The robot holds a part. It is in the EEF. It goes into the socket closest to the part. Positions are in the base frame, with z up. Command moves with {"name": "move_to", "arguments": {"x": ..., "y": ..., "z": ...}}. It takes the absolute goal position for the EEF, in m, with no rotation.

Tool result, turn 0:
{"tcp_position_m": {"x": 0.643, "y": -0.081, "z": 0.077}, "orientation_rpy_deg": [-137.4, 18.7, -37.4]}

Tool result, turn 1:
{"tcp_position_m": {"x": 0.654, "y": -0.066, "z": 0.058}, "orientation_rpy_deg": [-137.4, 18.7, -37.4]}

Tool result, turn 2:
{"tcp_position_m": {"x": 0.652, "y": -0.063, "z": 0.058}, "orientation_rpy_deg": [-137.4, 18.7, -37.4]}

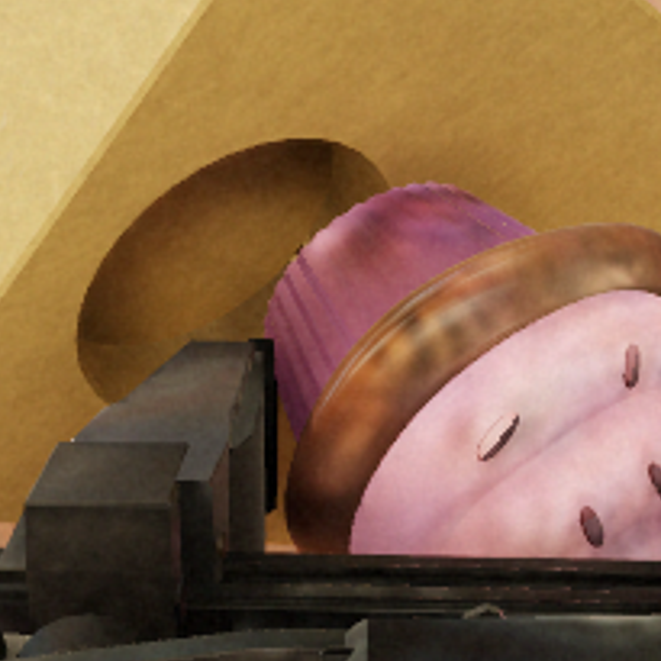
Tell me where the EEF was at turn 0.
{"x": 0.643, "y": -0.081, "z": 0.077}

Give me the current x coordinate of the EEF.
0.652 m

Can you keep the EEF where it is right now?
{"name": "move_to", "arguments": {"x": 0.652, "y": -0.063, "z": 0.058}}
